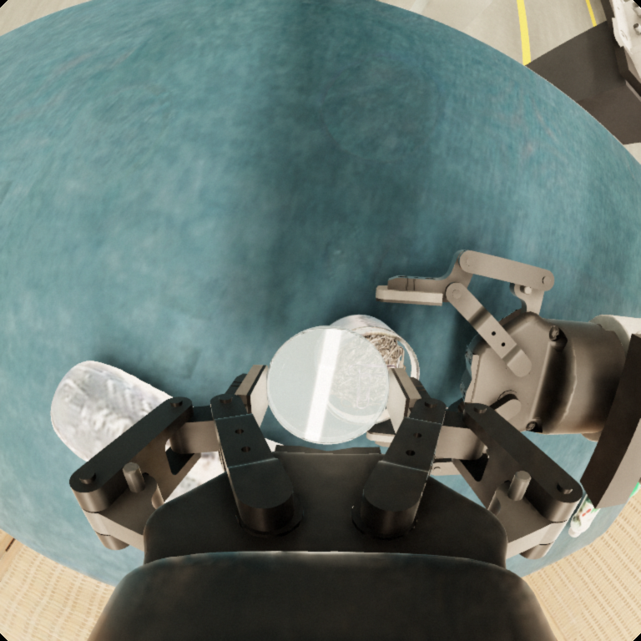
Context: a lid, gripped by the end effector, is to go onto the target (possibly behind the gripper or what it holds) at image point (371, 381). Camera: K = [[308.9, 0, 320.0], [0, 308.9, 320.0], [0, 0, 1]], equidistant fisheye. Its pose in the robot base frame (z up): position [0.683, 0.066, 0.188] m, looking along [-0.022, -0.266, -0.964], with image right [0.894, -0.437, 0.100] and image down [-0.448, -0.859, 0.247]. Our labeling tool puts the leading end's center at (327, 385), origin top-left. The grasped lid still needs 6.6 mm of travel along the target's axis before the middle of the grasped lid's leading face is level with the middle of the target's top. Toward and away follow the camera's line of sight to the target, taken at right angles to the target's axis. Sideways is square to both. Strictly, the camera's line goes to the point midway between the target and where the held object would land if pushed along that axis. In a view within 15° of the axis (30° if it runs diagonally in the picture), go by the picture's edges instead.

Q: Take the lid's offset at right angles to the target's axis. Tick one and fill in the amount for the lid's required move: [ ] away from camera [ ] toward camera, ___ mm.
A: Away from camera, 12.3 mm
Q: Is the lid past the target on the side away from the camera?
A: No
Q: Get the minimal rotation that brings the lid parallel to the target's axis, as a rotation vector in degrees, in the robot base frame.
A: [10, 3, 0]
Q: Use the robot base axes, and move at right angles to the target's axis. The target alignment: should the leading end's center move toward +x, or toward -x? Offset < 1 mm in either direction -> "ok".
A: +x
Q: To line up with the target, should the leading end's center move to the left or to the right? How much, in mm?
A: 21.7 mm right
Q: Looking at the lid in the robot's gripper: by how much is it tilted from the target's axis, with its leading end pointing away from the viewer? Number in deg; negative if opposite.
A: 10
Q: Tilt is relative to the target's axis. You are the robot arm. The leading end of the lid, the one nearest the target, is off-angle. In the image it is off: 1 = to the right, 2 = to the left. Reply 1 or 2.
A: 1
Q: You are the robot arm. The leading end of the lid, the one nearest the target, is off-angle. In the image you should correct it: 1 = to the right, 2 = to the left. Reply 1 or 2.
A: 2
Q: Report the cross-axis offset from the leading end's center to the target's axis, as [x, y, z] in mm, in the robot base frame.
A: [21.0, -13.5, 0.0]
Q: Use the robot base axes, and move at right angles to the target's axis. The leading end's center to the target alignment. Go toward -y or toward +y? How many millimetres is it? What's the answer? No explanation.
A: 13.5 mm -y
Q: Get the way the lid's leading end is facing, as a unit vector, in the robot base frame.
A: [0.05, -0.17, -0.98]
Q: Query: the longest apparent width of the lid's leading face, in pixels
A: 119
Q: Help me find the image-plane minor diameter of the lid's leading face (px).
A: 112
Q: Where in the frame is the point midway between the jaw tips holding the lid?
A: (328, 386)
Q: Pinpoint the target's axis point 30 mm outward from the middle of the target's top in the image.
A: (387, 409)
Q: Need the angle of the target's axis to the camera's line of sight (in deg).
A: 30
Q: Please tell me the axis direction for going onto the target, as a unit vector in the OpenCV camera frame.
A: [-0.10, -0.25, 0.96]
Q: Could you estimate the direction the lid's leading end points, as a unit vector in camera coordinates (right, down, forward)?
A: [0.02, -0.12, 0.99]
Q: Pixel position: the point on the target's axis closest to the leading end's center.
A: (374, 387)
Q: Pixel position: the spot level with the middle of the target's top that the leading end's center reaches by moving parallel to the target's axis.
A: (326, 379)
